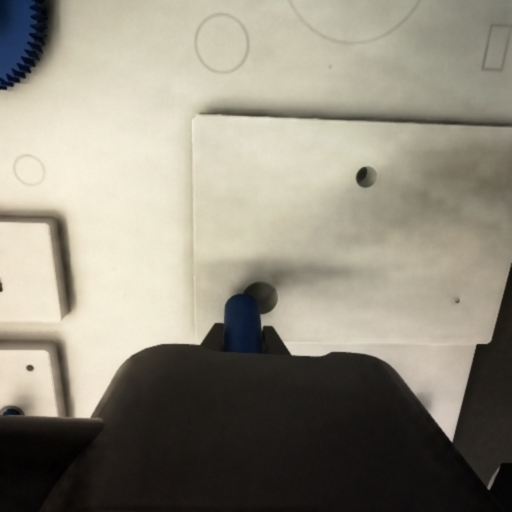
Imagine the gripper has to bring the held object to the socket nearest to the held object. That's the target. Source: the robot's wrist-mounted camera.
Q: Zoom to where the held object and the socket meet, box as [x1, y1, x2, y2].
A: [160, 260, 290, 390]
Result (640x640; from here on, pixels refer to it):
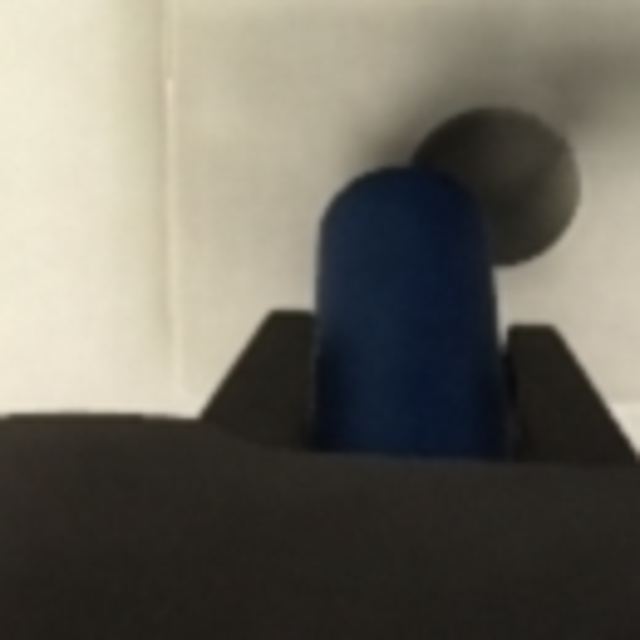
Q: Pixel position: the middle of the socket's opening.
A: (493, 189)
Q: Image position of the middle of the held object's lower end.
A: (404, 237)
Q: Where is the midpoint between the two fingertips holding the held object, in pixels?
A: (392, 360)
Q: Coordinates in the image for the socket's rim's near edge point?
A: (487, 108)
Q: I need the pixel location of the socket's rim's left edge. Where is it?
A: (405, 196)
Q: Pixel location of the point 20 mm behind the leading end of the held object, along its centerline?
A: (407, 363)
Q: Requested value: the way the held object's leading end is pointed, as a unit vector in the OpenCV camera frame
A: [-0.04, -0.43, 0.90]
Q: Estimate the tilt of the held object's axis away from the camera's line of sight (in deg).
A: 32.6
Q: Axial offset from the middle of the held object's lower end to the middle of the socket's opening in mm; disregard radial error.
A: 3 mm
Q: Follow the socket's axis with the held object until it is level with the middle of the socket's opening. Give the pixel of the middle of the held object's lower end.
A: (403, 222)
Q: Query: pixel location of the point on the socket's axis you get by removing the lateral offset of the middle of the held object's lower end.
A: (495, 204)
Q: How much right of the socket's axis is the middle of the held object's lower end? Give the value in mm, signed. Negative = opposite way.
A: -9
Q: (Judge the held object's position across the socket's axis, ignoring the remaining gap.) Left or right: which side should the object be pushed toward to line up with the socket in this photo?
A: right
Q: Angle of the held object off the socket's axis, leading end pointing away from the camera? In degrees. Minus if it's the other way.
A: -6.0
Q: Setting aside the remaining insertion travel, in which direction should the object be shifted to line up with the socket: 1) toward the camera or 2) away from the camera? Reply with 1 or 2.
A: 1
